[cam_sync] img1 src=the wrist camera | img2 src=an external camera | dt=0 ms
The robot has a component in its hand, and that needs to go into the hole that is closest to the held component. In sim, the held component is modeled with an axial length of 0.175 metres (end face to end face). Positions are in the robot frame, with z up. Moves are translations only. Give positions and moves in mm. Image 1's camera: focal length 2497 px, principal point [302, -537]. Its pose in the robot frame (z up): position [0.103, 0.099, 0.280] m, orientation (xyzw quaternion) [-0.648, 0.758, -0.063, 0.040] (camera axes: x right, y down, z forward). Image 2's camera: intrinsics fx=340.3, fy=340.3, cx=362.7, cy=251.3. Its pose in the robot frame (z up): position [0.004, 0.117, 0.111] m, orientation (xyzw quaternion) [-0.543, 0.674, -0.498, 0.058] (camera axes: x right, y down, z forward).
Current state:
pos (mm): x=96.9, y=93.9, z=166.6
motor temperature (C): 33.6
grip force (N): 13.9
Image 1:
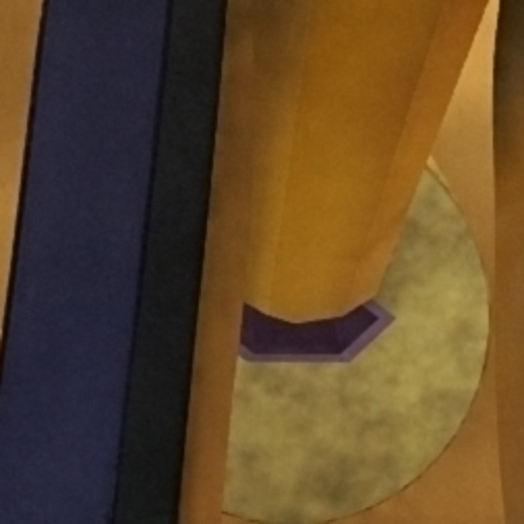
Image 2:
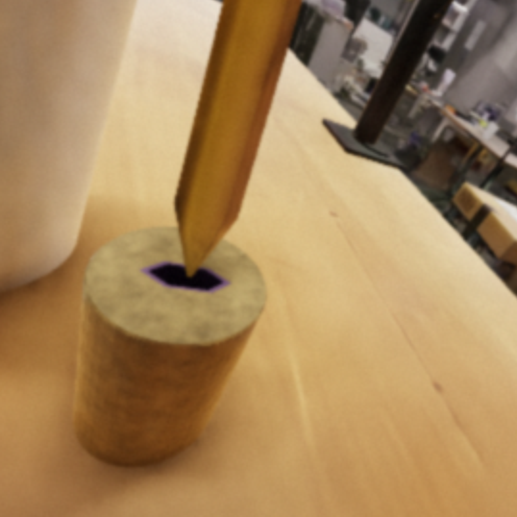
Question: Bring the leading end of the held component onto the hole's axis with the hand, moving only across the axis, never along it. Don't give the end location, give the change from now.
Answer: x=0.2, y=0.2, z=0.0
